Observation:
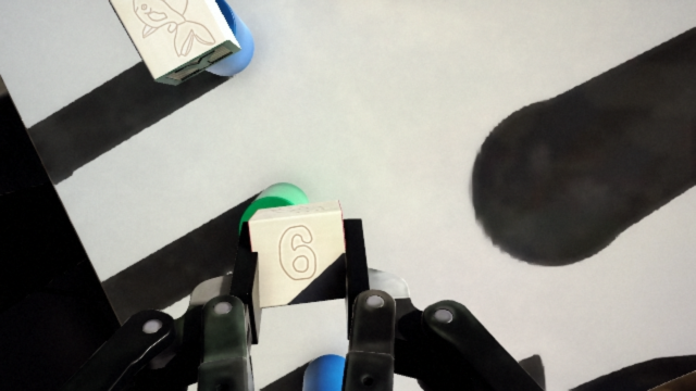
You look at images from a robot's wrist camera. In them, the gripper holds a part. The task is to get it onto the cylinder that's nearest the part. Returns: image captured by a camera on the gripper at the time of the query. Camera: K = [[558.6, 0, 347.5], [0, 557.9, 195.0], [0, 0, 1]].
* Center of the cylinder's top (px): (272, 231)
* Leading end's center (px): (302, 242)
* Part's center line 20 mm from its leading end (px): (300, 254)
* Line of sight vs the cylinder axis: 13 deg
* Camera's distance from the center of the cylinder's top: 23.5 cm
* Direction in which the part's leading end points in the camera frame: [-0.05, -0.11, 0.99]

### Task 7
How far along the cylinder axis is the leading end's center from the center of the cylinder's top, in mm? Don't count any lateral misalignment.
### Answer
Unclear when looking along the axis: about 5 to 29 mm. A side view would settle it.
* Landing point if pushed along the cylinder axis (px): (304, 230)

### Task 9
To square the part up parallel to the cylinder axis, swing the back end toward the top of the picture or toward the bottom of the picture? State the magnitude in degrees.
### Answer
2 deg down

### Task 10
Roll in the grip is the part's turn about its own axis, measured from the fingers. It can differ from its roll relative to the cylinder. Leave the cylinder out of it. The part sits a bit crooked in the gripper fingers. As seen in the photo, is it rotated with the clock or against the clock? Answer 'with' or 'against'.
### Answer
against

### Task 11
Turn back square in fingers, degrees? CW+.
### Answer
+5°
